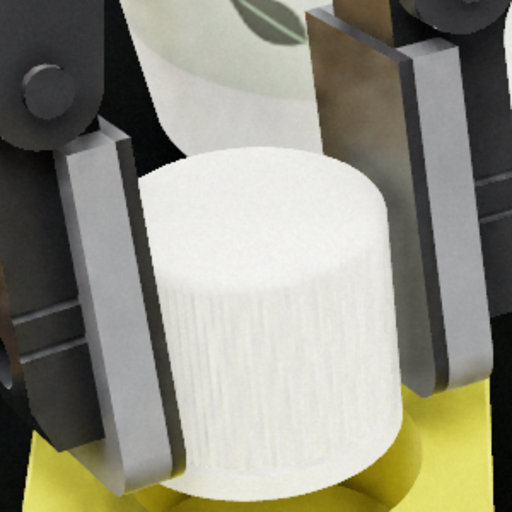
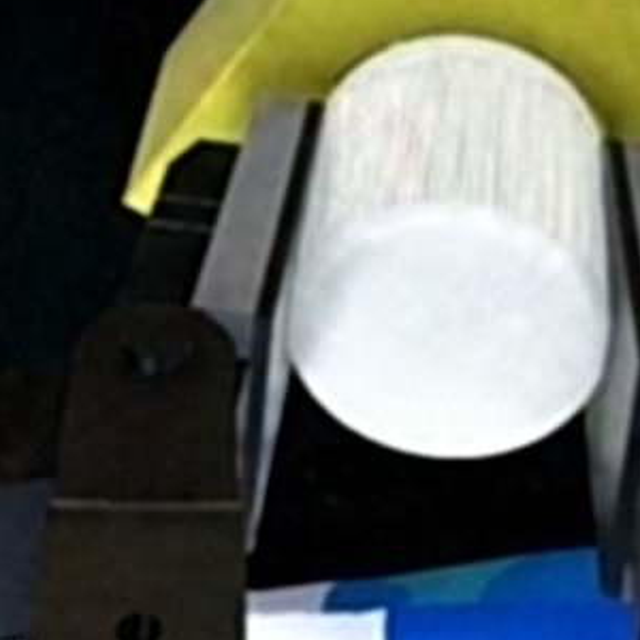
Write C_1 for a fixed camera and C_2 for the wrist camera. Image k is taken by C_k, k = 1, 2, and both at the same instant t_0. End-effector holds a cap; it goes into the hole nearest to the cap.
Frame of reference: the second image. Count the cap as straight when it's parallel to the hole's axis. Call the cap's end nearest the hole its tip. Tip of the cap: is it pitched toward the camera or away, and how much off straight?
Away, 5.5°
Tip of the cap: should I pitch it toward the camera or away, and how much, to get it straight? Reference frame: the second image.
Toward, 5.5°
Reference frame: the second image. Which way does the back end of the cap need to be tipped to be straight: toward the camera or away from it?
The back end needs to be tipped away from the camera.
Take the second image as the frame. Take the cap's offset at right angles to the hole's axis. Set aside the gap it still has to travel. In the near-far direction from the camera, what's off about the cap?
It's too near the camera.
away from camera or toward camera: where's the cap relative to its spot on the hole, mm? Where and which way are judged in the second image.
toward camera, 2.1 mm
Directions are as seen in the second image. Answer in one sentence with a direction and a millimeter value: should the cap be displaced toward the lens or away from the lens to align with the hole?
It should be displaced 2.1 mm away from the lens.
